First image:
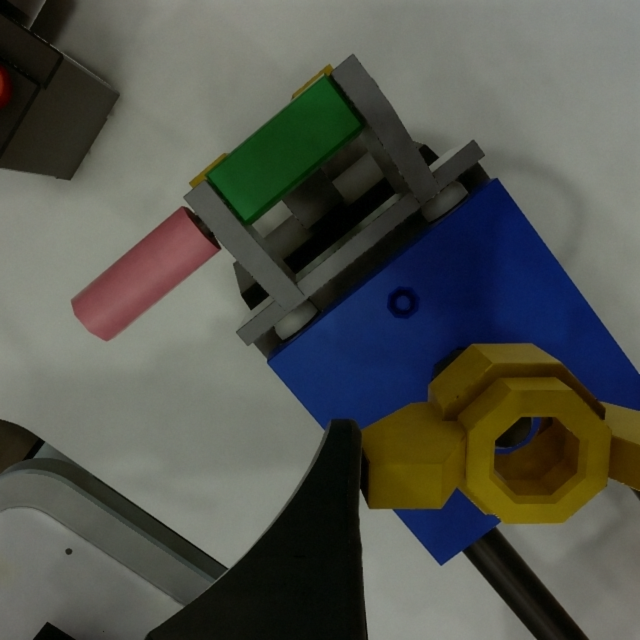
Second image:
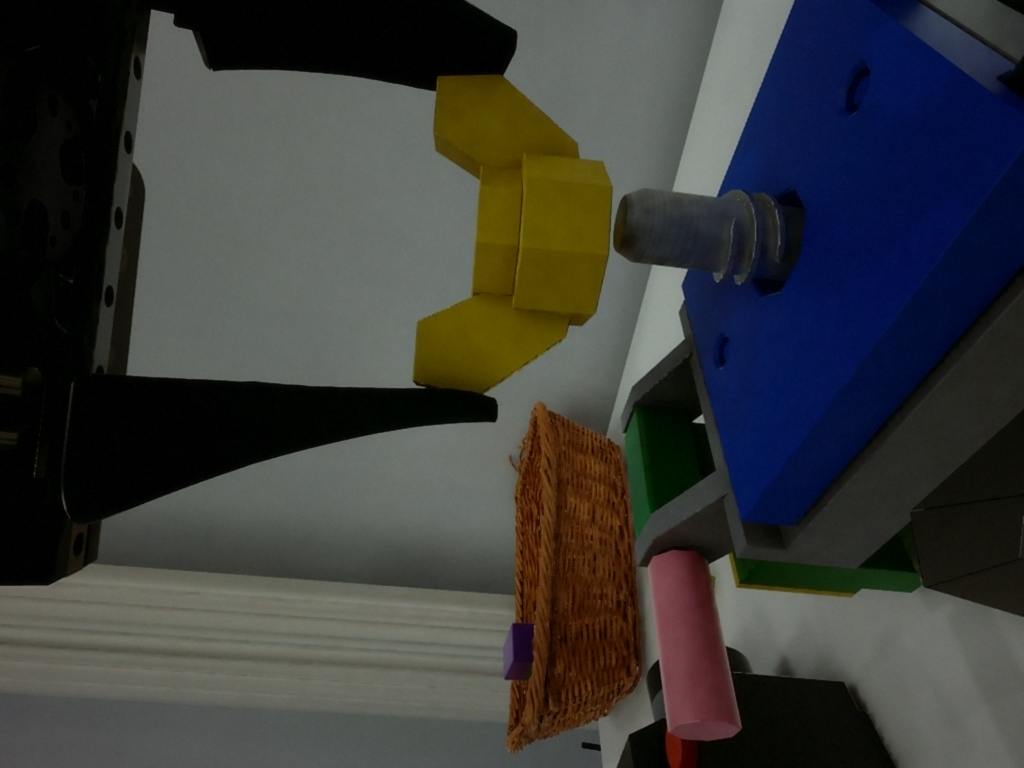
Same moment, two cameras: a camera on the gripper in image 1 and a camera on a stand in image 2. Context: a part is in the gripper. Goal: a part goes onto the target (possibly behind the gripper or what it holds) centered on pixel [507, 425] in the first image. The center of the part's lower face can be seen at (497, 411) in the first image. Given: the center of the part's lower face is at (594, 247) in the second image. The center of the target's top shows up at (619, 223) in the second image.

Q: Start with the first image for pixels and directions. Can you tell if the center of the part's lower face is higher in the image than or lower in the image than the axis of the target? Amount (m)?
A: higher, 0.0050 m
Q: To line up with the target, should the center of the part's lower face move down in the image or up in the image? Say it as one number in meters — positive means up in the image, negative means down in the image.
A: -0.0050
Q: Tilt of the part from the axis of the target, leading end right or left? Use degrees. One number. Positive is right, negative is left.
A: +2
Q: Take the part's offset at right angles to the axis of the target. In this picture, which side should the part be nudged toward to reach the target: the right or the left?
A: It should be nudged toward the right.
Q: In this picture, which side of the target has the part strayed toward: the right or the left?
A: It has strayed toward the left.
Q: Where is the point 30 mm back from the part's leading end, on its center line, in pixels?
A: (544, 466)
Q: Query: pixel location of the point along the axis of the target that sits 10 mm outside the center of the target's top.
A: (522, 440)
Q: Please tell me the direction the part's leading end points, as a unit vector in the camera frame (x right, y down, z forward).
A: [0.01, -0.19, 0.98]
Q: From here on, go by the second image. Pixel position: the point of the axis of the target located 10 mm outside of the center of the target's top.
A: (574, 217)
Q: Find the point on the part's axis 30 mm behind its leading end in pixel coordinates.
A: (462, 235)
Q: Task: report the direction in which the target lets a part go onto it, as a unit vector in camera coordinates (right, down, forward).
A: [0.99, 0.11, 0.06]
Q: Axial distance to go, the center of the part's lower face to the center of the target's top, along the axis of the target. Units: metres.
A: 0.0041 m
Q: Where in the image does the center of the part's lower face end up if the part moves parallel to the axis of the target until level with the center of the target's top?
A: (612, 249)
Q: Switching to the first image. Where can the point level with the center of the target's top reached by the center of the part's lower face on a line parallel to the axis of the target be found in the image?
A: (491, 406)
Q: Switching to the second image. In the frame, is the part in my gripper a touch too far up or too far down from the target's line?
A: down
